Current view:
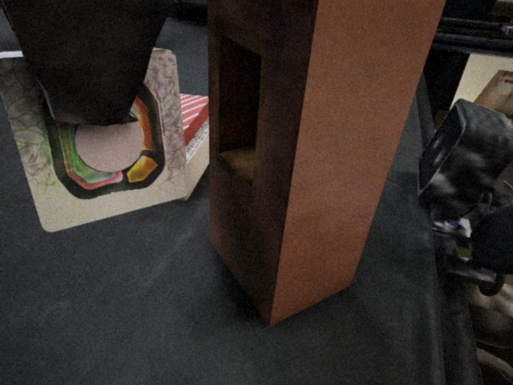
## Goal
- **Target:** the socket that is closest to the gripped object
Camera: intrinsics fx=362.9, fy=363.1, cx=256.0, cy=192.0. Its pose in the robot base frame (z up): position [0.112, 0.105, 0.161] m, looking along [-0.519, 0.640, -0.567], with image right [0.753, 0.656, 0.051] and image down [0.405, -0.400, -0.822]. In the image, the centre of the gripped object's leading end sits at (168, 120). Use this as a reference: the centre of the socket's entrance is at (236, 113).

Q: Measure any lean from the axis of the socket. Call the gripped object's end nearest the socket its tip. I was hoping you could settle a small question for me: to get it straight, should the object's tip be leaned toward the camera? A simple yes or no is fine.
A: Yes

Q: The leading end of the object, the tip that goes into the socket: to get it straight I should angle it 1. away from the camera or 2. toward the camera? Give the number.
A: 2

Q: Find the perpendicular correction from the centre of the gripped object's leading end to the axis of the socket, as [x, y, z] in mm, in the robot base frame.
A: [1.6, -0.5, -0.8]

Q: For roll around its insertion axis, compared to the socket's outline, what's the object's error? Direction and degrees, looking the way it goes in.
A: Counterclockwise 12°

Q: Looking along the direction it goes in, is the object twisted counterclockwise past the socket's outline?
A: Yes.

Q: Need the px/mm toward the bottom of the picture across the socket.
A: 3.3

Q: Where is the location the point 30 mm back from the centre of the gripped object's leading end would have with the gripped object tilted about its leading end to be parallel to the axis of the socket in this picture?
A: (51, 140)

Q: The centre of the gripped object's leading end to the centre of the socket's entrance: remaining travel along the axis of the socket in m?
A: 0.021 m

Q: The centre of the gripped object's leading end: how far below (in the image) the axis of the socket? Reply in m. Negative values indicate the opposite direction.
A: -0.001

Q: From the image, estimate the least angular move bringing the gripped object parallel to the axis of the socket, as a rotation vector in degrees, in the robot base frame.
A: [2, -1, -2]

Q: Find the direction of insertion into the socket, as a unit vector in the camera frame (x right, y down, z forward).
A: [0.85, -0.26, 0.45]

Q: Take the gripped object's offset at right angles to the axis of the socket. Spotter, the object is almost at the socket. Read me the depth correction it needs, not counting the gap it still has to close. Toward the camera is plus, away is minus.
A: +1 mm

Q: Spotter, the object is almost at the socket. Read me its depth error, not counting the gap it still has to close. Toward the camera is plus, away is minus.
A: -1 mm

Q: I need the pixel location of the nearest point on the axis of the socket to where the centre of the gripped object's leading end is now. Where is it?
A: (170, 125)

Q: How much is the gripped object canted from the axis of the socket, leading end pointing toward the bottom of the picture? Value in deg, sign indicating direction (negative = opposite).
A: 1

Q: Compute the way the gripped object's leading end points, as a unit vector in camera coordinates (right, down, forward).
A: [0.83, -0.24, 0.49]

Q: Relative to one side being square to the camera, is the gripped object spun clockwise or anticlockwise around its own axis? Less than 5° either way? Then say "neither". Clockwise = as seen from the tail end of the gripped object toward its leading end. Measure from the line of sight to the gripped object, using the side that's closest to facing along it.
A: clockwise

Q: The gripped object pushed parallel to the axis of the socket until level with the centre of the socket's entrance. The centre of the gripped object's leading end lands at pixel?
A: (233, 108)

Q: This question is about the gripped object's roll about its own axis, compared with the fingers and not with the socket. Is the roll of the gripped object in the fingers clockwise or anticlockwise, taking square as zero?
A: anticlockwise

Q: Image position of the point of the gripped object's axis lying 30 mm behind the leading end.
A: (50, 138)
